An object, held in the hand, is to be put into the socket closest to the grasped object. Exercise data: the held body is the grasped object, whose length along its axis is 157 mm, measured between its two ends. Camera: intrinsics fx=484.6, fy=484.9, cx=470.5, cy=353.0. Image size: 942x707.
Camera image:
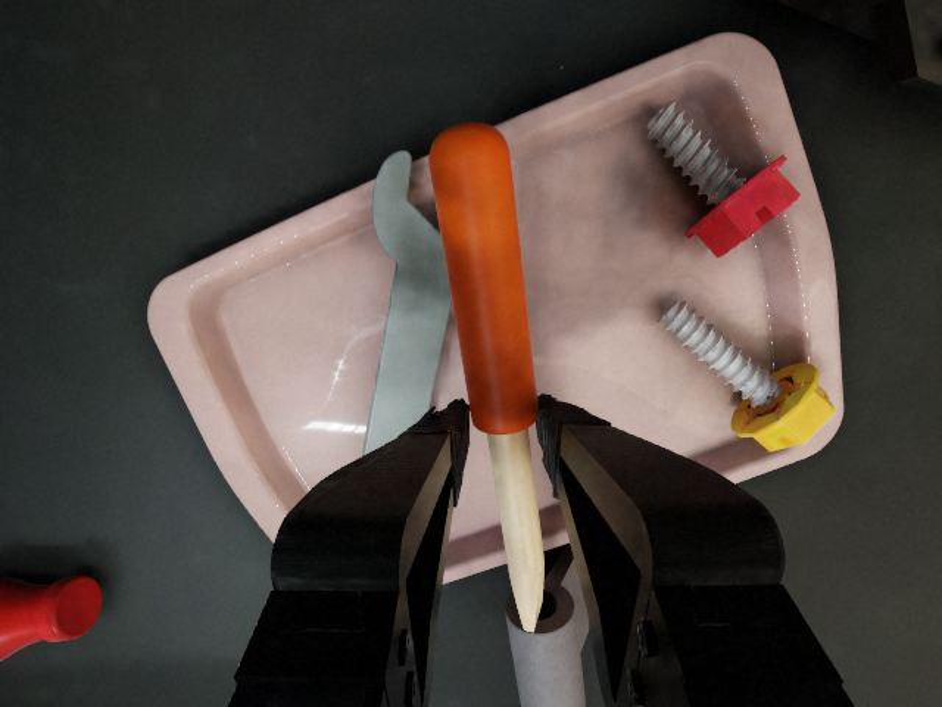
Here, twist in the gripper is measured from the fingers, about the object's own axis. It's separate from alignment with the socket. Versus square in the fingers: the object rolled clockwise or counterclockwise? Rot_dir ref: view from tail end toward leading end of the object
Clockwise
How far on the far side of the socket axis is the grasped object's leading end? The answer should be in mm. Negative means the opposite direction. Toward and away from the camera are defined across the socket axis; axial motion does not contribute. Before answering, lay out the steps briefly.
Leading end at (533, 616), socket at (539, 604)
Gap along the axis ≈ 3.7 mm
Pushed straight in, it lands at (534, 624)
Its miss has a component of 19.3 px to the near side
Scale that way ≈ 2.29 px/mm
Offset = 19.3 / 2.29 = 8.4 mm
=> -8.4
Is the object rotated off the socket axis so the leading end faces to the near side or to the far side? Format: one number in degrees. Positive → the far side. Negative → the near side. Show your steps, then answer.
Leading end at (533, 616)
50 mm back along its center line: (516, 497)
If it were straight, that would be at (515, 492)
The difference has a component of 5.1 px to the near side
At about 1.84 px/mm, that's 5.1 / 1.84 = 2.8 mm
Its tail end leans asin(2.8 / 50) = 3° that way, so its leading end points to the far side
=> +3
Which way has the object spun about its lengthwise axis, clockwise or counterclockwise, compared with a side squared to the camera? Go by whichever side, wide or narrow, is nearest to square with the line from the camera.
Clockwise
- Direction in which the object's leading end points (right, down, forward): [0.15, 0.93, 0.34]
